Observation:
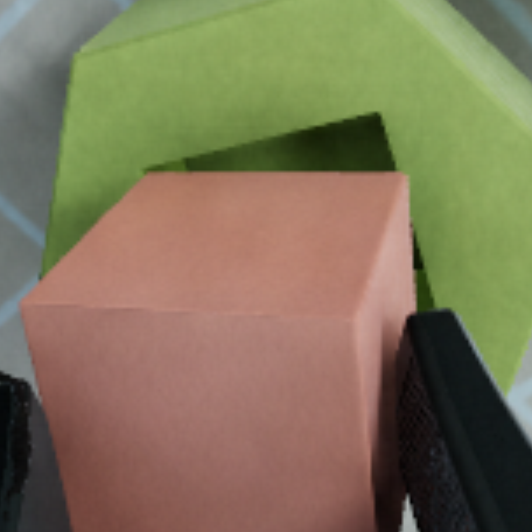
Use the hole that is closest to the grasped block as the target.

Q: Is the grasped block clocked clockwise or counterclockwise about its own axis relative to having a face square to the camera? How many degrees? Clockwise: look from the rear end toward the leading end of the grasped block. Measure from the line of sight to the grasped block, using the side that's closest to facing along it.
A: Counterclockwise, 29°

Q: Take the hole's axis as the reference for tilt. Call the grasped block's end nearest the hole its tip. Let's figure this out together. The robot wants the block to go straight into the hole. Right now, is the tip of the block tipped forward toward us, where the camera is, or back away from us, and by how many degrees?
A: Forward toward us, 2 degrees.

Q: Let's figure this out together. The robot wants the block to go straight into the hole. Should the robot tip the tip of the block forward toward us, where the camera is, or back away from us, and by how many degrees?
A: Back away from us, 2 degrees.

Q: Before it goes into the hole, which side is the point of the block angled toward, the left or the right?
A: It's angled toward the right.

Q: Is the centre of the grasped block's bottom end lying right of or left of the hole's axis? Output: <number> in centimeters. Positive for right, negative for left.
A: 0.03

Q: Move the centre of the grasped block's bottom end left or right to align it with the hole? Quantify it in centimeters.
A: Left, 0.03 cm

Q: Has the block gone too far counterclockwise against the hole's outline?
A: No

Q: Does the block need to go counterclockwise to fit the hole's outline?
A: Yes

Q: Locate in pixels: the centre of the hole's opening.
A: (291, 253)

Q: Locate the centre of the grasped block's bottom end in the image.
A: (285, 291)

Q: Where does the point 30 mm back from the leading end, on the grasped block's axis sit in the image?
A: (215, 432)

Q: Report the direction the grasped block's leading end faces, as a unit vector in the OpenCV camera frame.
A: [0.28, -0.35, 0.89]

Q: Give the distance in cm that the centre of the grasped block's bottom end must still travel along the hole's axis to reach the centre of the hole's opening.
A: 1.05 cm

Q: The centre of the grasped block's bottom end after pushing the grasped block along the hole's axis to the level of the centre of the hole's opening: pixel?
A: (293, 254)

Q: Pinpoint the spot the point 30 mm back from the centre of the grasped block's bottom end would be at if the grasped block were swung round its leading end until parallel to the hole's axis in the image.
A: (254, 436)
